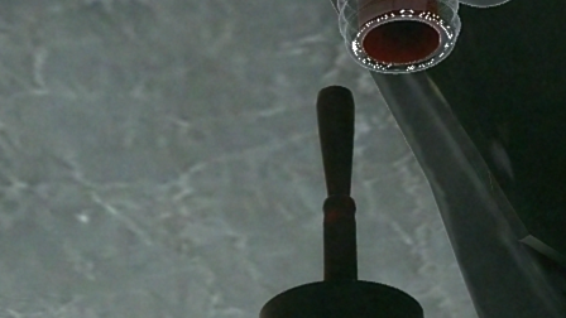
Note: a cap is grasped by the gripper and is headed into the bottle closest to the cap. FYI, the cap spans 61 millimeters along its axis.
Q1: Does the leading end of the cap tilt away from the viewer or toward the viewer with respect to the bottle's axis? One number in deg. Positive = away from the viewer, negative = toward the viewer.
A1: 2

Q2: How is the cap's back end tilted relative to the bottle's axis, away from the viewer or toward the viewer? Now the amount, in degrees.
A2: Toward, 2°

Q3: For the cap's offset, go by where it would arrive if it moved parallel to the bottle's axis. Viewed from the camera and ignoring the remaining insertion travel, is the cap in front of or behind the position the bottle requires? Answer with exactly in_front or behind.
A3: behind

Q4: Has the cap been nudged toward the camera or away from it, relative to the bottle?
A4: Away from it

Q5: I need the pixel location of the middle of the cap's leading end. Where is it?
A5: (335, 91)

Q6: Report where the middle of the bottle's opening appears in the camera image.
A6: (401, 42)

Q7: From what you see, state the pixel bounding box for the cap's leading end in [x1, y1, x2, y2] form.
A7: [316, 81, 353, 102]

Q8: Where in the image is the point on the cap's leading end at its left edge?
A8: (315, 92)

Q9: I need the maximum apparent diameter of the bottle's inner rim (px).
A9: 75 px

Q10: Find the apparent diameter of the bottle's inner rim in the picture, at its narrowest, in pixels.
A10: 42 px

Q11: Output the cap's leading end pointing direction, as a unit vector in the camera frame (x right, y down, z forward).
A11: [-0.02, -0.81, 0.59]

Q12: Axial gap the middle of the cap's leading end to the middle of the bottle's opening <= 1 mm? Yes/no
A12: Yes

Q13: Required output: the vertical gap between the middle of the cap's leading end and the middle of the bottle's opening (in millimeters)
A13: 0 mm

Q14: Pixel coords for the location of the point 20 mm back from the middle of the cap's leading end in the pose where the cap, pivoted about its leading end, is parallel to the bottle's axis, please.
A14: (340, 271)

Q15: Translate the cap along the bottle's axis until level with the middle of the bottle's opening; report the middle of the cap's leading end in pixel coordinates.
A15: (334, 88)

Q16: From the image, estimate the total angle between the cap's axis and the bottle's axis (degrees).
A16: 2°
